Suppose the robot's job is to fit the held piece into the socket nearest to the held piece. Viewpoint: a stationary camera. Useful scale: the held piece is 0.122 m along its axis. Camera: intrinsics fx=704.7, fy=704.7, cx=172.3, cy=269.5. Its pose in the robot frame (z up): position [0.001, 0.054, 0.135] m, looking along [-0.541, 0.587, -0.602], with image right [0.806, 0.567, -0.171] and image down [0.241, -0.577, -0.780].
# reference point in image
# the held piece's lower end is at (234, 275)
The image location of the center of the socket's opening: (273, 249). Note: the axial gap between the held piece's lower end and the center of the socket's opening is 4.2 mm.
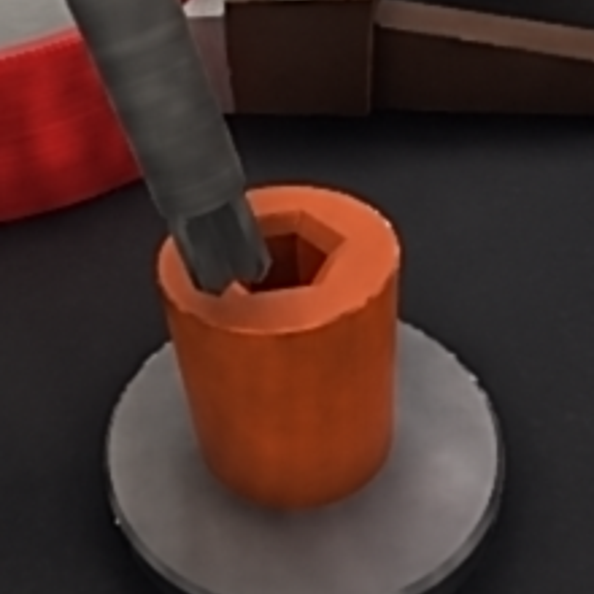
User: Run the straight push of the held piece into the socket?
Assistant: Not yet. Tilt the held piece's top 12° to the right and 6° toward the viewer, pivoting on its bottom. Move the held piece 4.6 mm to the right and 9.3 mm away from the viewer. Then push it straight in.
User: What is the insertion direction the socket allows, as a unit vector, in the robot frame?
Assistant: [0.00, 0.00, -1.00]
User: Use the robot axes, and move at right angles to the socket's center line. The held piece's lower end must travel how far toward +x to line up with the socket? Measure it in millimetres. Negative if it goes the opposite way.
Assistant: -1.5
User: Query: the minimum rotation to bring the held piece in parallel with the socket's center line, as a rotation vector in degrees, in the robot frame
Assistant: [-1, 13, 0]
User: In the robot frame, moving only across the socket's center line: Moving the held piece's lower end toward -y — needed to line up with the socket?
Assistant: no
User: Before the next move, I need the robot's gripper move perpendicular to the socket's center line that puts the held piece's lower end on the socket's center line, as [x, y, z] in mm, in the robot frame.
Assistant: [-1.5, 10.2, 0.0]
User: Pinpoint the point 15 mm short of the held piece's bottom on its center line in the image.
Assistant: (183, 148)
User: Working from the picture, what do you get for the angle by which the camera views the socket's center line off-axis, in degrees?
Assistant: 53
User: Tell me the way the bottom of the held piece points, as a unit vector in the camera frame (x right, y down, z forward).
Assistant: [0.36, 0.80, 0.47]
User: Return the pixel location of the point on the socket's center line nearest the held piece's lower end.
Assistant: (270, 219)
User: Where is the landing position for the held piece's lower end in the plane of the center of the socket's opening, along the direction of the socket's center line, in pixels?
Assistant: (239, 305)
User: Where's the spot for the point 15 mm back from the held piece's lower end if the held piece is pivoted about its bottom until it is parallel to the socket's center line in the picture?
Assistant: (215, 148)
